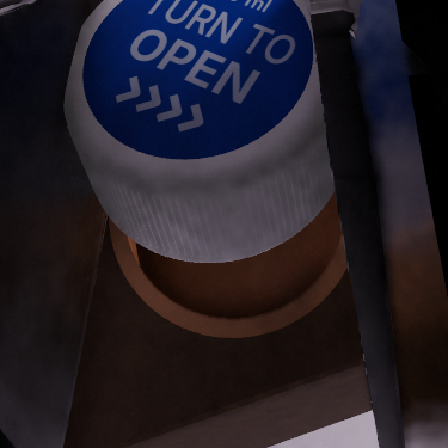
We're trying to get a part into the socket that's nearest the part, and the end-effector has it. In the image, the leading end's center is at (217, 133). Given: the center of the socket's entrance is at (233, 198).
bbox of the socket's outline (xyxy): [124, 97, 344, 318]
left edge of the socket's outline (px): (125, 227)
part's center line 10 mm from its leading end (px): (203, 81)
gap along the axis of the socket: 30.0 mm
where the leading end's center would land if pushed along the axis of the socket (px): (241, 231)
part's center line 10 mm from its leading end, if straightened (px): (206, 90)

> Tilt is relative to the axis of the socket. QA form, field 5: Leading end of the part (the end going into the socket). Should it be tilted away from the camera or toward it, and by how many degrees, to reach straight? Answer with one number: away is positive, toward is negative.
7°

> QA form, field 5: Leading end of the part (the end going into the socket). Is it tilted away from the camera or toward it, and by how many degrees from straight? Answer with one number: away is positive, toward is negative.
-7°

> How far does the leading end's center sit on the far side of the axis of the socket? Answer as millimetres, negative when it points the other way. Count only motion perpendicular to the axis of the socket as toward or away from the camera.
-5.0

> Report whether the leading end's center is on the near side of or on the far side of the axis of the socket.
near side
